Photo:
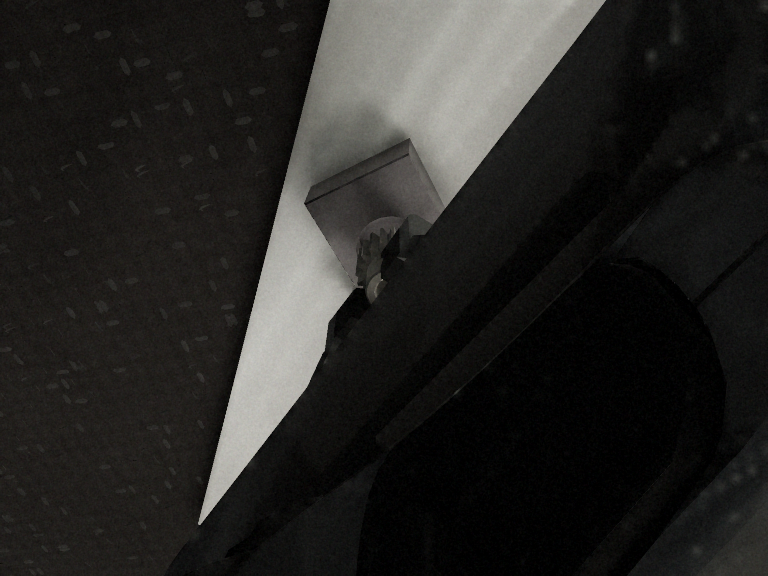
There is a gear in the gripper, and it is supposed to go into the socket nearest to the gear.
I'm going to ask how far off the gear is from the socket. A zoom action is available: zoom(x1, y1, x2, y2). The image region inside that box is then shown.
zoom(310, 170, 460, 320)
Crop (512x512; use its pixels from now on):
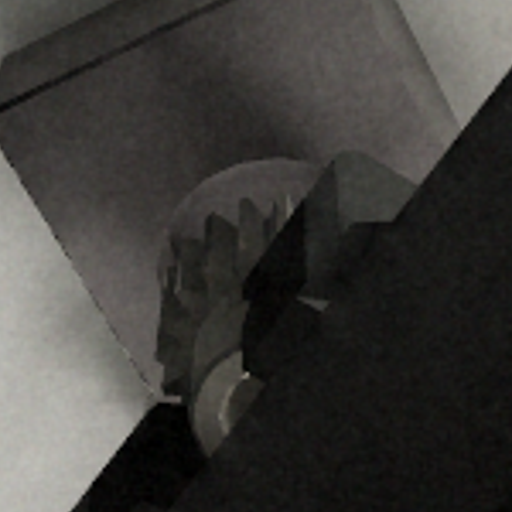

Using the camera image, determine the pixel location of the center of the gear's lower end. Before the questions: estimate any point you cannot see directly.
(283, 303)

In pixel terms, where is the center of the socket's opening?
(280, 272)

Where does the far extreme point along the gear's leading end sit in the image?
(274, 406)

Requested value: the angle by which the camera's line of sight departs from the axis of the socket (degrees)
26.9

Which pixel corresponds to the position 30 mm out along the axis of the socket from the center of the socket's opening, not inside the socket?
(265, 429)

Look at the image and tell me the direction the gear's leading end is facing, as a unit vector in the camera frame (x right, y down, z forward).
[0.02, -0.51, 0.86]

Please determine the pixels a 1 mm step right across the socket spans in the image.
10.2

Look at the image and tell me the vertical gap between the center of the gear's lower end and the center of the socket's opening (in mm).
11.3

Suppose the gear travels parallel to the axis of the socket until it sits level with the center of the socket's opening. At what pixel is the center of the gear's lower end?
(287, 249)

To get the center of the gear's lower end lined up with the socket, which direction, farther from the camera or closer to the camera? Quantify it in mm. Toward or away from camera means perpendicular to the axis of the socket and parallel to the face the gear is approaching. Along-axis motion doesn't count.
2.6 mm farther

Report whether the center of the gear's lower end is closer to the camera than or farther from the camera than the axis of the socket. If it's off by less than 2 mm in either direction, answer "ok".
closer

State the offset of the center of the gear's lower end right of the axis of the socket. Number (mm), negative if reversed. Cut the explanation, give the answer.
0.6

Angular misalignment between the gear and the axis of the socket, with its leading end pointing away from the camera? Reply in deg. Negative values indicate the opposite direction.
-0.5

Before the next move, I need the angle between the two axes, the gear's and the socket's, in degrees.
1.8
